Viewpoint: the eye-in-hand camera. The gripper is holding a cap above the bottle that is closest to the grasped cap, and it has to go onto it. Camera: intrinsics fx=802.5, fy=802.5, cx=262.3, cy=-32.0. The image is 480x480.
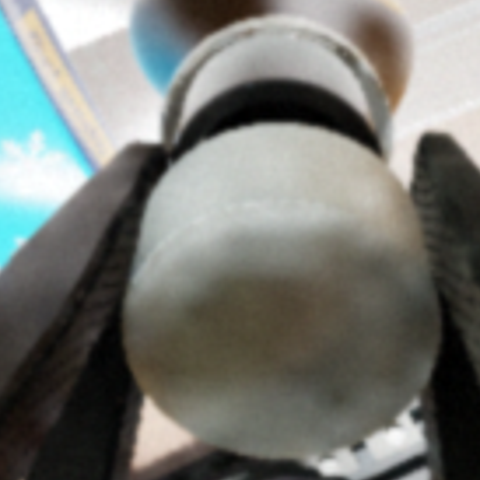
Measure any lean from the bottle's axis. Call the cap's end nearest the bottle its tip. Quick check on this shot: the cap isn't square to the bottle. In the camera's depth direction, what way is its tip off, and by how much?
Toward the camera, 6°
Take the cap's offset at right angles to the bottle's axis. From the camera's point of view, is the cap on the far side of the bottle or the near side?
The far side
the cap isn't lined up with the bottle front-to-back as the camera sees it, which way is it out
back, away from the camera
